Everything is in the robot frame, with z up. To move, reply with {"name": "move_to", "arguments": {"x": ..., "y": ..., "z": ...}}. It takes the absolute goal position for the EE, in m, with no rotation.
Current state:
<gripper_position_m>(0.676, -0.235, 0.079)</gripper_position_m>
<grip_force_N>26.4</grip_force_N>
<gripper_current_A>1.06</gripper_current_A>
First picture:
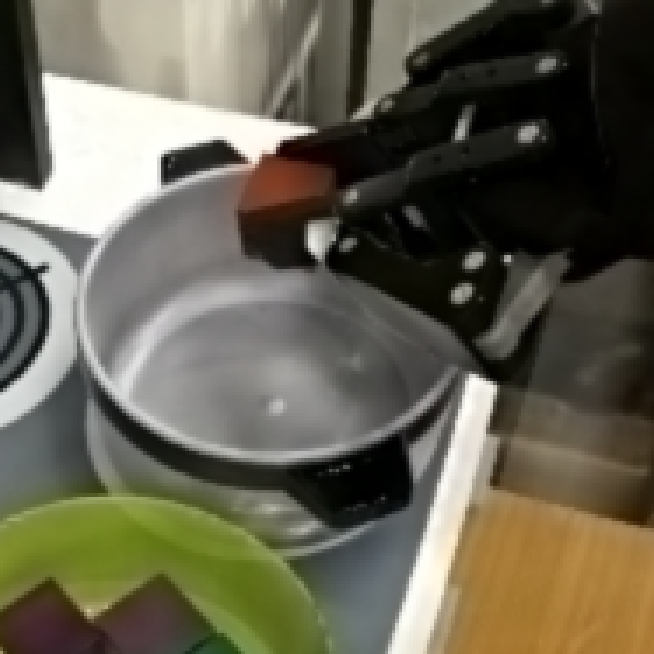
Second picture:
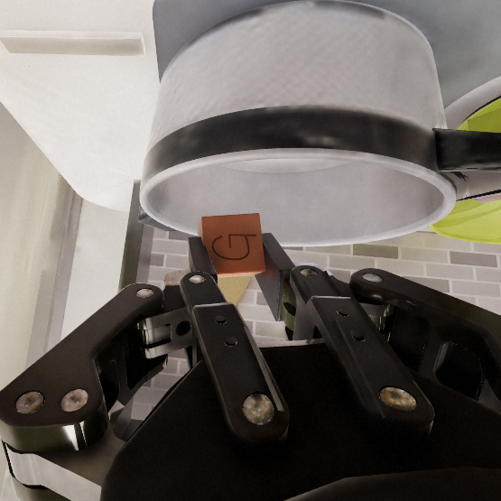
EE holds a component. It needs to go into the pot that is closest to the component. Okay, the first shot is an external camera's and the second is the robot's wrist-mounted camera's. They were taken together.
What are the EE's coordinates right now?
(0.676, -0.235, 0.079)
